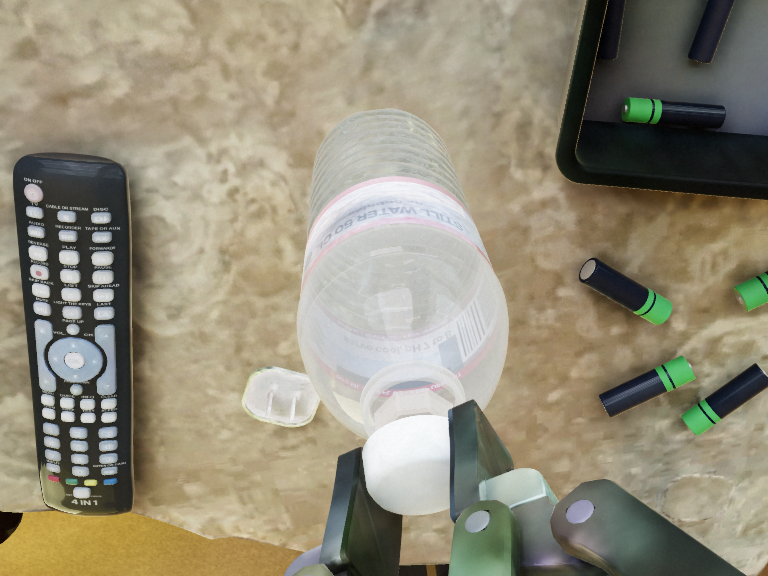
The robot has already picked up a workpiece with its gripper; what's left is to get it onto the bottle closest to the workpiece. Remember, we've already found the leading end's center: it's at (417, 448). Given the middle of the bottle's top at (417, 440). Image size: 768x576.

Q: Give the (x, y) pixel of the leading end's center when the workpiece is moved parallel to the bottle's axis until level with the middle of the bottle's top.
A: (415, 434)

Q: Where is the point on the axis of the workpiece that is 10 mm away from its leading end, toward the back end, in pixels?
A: (423, 484)

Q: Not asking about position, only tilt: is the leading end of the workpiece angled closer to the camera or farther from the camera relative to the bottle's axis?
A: Closer

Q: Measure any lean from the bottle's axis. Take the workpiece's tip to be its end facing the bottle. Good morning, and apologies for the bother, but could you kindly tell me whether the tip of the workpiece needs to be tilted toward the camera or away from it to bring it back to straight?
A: Away

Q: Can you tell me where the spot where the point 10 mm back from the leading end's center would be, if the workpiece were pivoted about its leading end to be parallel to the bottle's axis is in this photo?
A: (421, 477)

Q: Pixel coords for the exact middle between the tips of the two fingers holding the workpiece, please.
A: (426, 456)

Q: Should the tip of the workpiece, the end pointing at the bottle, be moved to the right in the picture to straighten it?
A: Yes

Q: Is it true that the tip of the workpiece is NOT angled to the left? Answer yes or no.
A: no

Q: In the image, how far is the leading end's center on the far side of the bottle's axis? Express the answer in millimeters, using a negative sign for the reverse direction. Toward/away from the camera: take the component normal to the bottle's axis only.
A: -2.2

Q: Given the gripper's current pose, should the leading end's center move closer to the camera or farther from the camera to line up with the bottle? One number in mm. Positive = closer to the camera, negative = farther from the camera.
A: -2.2

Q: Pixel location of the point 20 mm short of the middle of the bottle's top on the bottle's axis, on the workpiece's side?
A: (424, 499)
